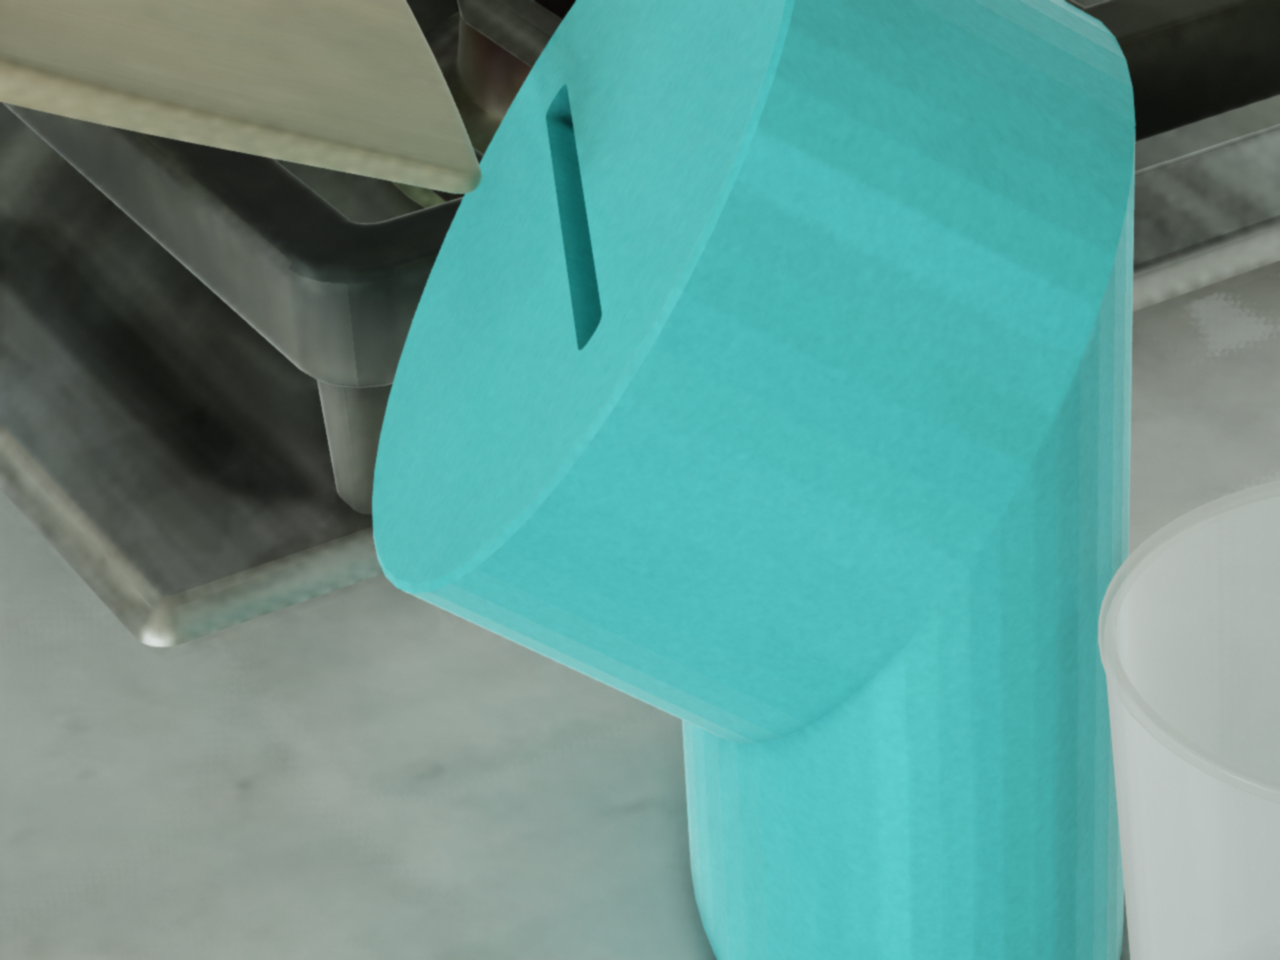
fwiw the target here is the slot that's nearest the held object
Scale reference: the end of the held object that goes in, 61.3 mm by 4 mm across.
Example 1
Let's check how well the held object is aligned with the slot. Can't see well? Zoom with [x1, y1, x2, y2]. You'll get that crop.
[90, 0, 710, 620]
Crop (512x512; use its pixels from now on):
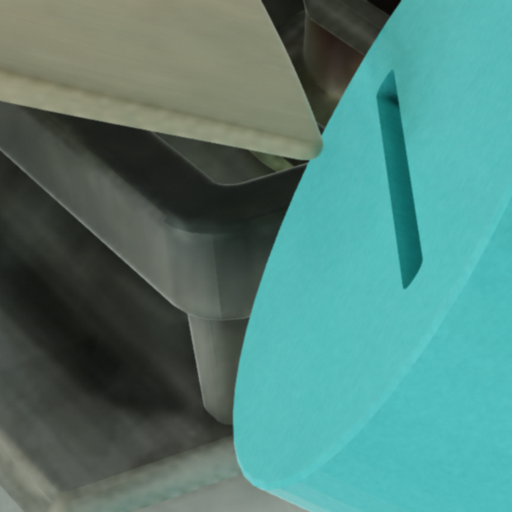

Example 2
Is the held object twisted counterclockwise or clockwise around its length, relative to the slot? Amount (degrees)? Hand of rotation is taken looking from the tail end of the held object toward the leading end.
counterclockwise, 4°

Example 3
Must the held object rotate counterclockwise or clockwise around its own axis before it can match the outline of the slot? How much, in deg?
clockwise, 4°

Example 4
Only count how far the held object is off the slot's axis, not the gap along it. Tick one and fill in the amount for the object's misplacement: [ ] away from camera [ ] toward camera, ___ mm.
Away from camera, 29.0 mm

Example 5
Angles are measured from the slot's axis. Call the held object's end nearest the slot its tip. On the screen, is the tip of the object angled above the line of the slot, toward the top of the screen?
Yes

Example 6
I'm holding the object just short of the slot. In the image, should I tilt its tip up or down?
Down

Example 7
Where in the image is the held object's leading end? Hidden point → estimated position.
(293, 72)

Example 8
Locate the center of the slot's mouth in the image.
(398, 172)

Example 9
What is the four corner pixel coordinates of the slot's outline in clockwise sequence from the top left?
(393, 65), (423, 264), (403, 293), (375, 92)

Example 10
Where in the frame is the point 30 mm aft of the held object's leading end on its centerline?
(96, 29)

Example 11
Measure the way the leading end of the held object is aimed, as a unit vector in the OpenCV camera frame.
[0.92, 0.17, 0.35]

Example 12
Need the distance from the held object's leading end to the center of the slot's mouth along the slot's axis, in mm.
12.9 mm

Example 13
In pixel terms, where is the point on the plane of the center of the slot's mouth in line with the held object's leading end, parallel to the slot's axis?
(368, 111)

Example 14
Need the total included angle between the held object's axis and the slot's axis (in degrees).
15°
